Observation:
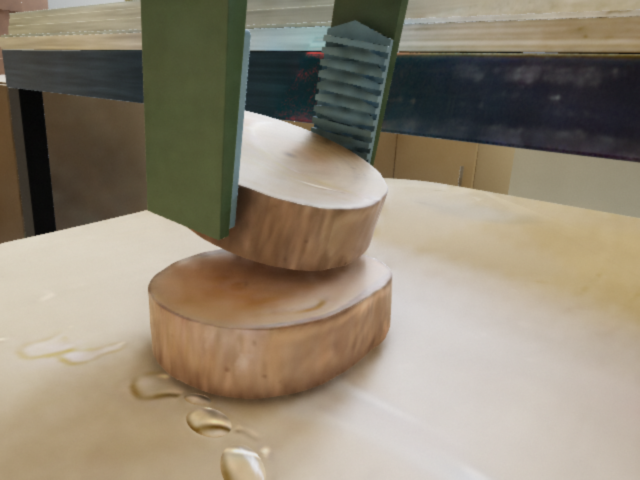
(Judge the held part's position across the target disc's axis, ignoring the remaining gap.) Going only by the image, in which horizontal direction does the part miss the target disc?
Leftward

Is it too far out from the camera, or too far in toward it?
Too far out from the camera, 24.3 mm.

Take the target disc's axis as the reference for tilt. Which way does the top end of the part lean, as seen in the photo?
Right

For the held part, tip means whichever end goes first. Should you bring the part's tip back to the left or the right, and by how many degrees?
The right, 14.8°

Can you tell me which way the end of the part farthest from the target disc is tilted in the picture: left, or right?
Right

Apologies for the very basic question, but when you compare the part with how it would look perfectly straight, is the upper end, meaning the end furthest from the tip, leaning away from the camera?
No

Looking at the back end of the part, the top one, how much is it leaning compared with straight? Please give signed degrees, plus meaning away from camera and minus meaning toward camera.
-10.7°
